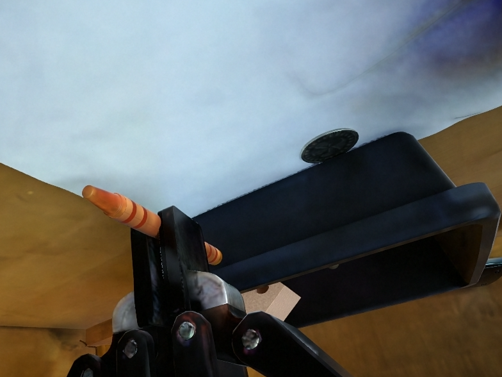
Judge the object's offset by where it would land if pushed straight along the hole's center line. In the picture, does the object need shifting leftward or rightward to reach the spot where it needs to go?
It needs shifting leftward.
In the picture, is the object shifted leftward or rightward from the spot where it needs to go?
It's shifted rightward.
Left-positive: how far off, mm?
-1 mm
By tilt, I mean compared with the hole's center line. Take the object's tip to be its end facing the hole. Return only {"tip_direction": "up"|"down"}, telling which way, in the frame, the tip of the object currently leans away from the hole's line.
{"tip_direction": "up"}
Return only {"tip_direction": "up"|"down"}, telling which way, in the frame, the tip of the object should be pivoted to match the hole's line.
{"tip_direction": "down"}
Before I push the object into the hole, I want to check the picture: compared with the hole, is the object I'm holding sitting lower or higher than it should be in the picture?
lower
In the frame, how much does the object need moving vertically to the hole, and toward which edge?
1 mm, toward the top edge
